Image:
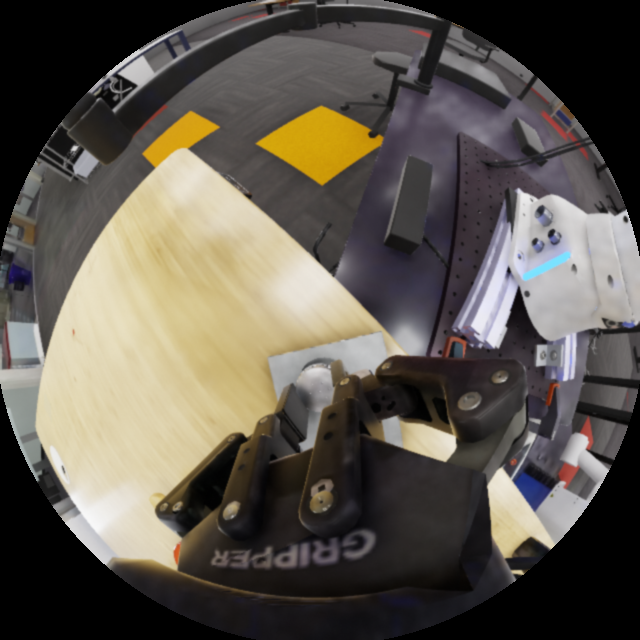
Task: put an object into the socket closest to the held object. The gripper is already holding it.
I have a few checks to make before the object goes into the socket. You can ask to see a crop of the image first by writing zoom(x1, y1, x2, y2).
zoom(250, 330, 350, 430)
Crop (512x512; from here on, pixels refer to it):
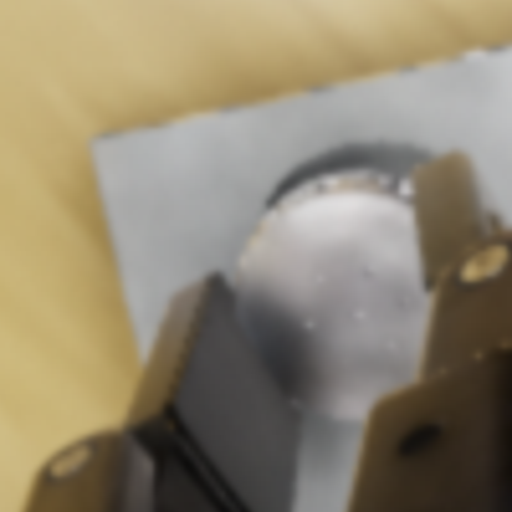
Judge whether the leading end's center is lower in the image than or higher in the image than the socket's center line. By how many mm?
0 mm
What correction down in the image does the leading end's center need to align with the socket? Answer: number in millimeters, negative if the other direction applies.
0
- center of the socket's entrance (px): (377, 271)
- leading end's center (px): (361, 286)
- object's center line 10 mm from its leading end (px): (357, 314)
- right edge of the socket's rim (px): (509, 270)
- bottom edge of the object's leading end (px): (361, 394)
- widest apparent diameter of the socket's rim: 261 px
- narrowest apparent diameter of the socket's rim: 253 px
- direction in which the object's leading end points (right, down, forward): [0.05, -0.05, 1.00]
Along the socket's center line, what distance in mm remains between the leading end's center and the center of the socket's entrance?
Hard to tell from nearly end-on: about 0 to 15 mm. A side view would settle it.
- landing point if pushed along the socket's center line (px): (363, 269)
